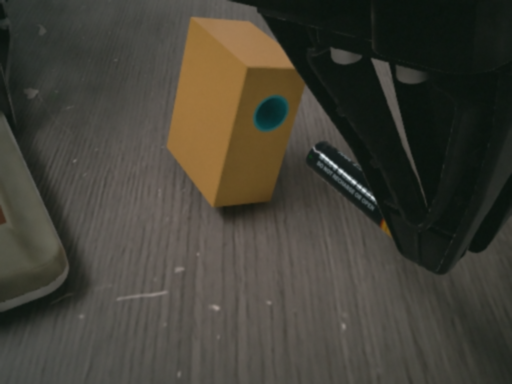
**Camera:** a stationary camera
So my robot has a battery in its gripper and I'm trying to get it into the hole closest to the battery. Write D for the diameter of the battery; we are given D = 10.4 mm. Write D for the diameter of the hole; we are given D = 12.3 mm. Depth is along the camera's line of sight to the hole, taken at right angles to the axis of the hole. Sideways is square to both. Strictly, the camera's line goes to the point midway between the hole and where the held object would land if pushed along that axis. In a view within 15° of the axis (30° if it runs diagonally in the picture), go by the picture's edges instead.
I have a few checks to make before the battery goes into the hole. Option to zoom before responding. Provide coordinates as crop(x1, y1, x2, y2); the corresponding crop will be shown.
crop(210, 60, 400, 250)
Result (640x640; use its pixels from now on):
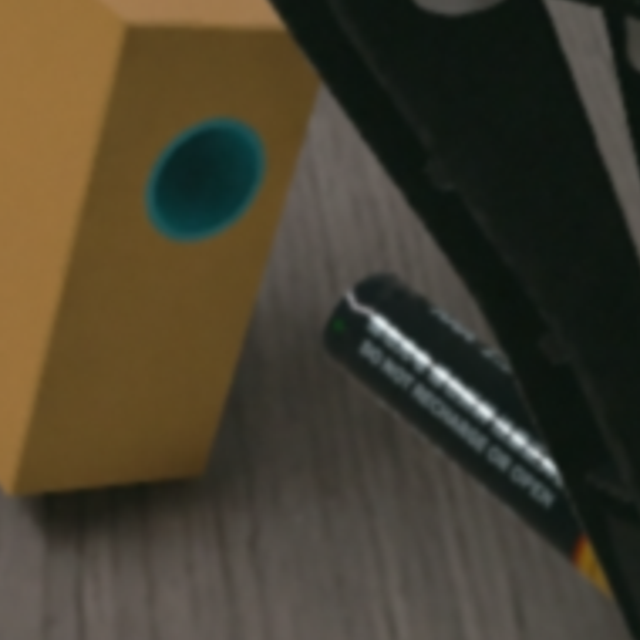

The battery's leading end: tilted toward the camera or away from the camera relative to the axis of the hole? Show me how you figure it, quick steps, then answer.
If it were straight, the battery would be seen about 48° from end-on
It's seen about 60° from end-on
Its rear end leans 60 - 48 = 12° away from the camera, so its leading end points toward the camera
Answer: Toward

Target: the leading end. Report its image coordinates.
(358, 312)

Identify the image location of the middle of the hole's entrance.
(206, 181)

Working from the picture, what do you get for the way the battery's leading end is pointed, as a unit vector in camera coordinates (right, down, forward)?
[-0.62, -0.58, 0.52]

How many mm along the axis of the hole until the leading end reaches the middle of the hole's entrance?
27.5 mm

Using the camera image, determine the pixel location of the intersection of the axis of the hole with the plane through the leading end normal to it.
(350, 316)

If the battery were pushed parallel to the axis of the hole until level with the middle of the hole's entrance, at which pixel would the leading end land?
(213, 177)
